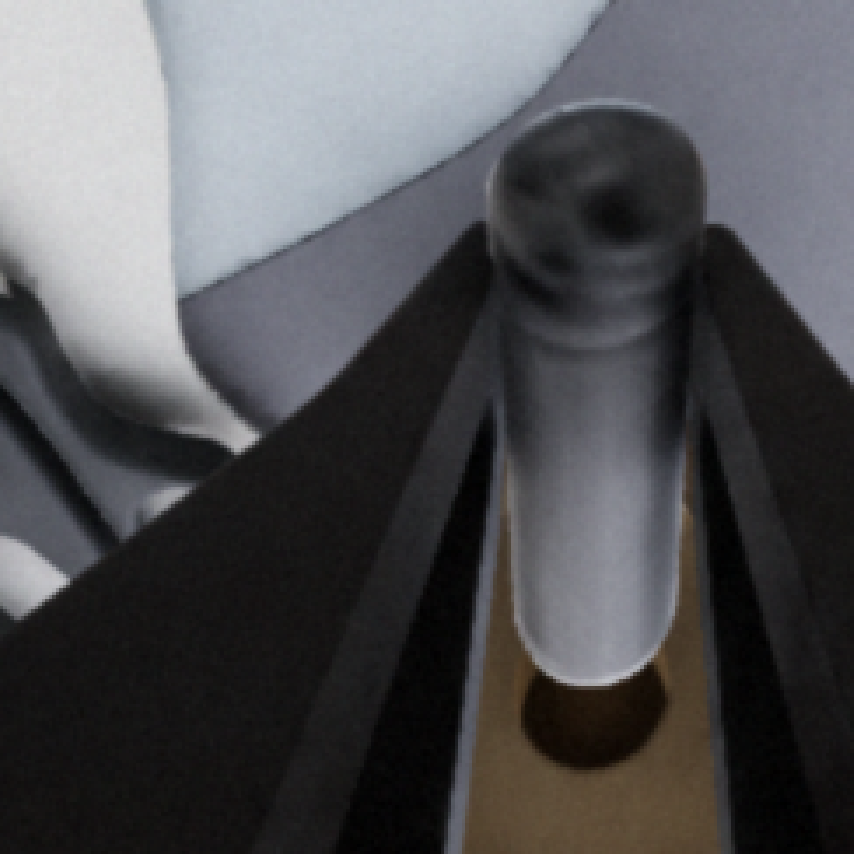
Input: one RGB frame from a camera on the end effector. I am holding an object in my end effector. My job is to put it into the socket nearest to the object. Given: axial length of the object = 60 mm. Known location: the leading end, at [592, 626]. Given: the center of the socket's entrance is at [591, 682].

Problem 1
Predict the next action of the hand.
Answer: Tilt the object's rear end 3° left and 16° towards the camera, pivoting on its leading end. Shift the object 0.38 cm away from the camera. Then push it straight in.
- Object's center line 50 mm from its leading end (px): [591, 247]
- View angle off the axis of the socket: 16°
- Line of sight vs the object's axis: 34°
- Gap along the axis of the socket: 3.20 cm
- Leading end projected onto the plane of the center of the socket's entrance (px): [601, 715]
